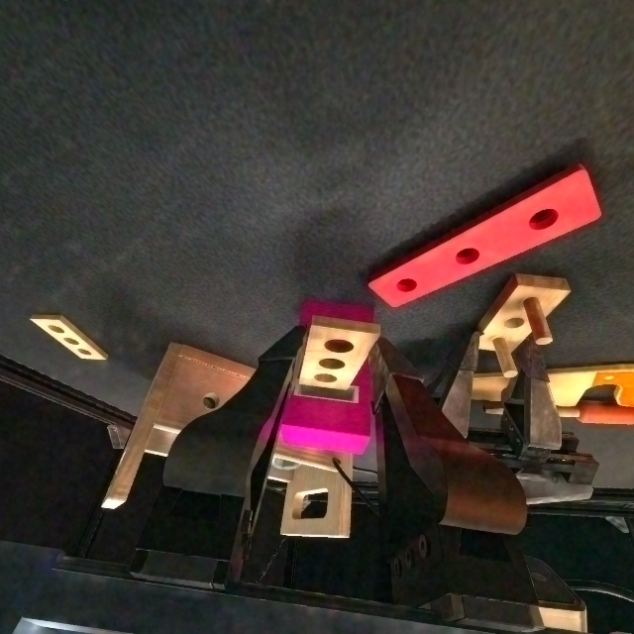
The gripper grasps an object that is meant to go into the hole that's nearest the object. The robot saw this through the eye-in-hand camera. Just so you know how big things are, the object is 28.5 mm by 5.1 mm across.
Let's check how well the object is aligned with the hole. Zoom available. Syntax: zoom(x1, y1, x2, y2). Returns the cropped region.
zoom(240, 260, 400, 420)
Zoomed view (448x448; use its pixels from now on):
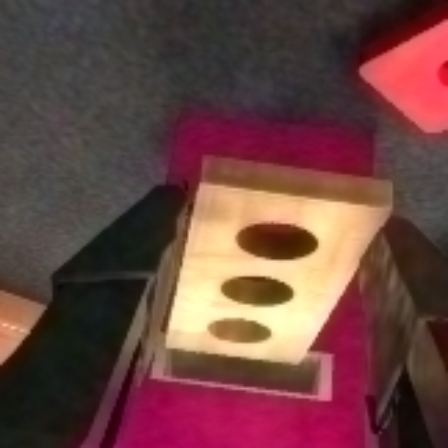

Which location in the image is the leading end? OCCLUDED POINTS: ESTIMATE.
(232, 344)

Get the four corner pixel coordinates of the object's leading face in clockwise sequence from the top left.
(167, 324), (299, 342), (298, 365), (164, 347)

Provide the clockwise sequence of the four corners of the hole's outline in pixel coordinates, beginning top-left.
(169, 336), (321, 355), (318, 396), (162, 376)

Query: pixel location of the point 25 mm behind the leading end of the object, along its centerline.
(251, 298)

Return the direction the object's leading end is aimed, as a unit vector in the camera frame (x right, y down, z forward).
[-0.12, 0.52, 0.85]

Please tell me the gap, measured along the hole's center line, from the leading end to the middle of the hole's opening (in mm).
1.9 mm

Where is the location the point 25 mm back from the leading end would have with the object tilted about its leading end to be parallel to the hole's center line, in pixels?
(236, 287)

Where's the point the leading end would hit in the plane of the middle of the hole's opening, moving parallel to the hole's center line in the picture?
(232, 348)

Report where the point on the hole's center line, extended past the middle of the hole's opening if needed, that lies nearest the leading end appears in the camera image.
(243, 362)

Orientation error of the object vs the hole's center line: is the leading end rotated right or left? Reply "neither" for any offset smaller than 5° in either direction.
left

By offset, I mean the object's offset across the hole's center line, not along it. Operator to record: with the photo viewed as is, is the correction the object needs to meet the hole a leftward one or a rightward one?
Rightward

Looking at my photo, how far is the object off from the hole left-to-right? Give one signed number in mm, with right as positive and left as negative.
-2.4 mm

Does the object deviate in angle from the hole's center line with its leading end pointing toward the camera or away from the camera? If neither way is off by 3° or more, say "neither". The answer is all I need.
away

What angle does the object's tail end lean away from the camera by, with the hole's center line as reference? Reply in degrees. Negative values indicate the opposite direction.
-4

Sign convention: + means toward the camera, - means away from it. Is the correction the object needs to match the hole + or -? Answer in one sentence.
The correction is +.

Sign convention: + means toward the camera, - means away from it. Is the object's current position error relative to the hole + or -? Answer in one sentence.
The error is -.

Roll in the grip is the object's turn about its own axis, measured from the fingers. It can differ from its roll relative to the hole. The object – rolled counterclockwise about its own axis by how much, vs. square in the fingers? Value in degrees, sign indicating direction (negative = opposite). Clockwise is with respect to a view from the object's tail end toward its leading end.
+1
